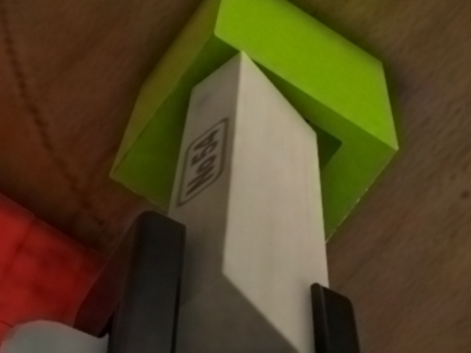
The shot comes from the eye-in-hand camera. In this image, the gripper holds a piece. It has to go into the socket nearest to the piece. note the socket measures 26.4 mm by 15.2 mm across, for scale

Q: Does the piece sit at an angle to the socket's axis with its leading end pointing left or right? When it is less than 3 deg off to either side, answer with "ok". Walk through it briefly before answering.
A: Leading end at [254, 111]
50 mm back along its center line: [247, 254]
If it were straight, that would be at [240, 255]
The difference has a component of 7.8 px right
At about 6.3 px/mm, that's 7.8 / 6.3 = 1.2 mm
Its rear end leans asin(1.2 / 50) = 1° that way, so its leading end points left
So: ok

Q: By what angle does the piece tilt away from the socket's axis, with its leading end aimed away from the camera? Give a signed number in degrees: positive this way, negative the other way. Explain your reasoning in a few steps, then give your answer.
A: If it were straight, the piece would be seen about 27° from end-on
It's seen about 26° from end-on
Its rear end leans 27 - 26 = 1° toward the camera, so its leading end points away from the camera
So: 1

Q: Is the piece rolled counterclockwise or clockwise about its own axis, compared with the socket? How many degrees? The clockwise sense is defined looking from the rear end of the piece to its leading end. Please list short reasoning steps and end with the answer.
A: Across its leading end, its midline runs from [229, 130] to [280, 91]
Matched to the socket, that would run from [236, 136] to [273, 86]
So it's rolled about 17° clockwise
So: clockwise, 17 deg

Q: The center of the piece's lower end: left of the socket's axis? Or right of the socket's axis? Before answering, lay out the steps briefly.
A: Leading end at [254, 111], socket at [271, 138]
Gap along the axis ≈ 0.5 mm
Pushed straight in, it lands at [254, 110]
Its miss has a component of 19.1 px left
Scale that way ≈ 4.77 px/mm
Offset = 19.1 / 4.77 = 4.0 mm
So: left

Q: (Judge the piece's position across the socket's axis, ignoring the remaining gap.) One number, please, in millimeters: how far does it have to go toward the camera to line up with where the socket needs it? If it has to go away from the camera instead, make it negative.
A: -6.1 mm

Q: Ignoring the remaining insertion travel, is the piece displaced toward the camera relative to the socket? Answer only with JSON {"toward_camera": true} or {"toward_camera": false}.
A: {"toward_camera": true}
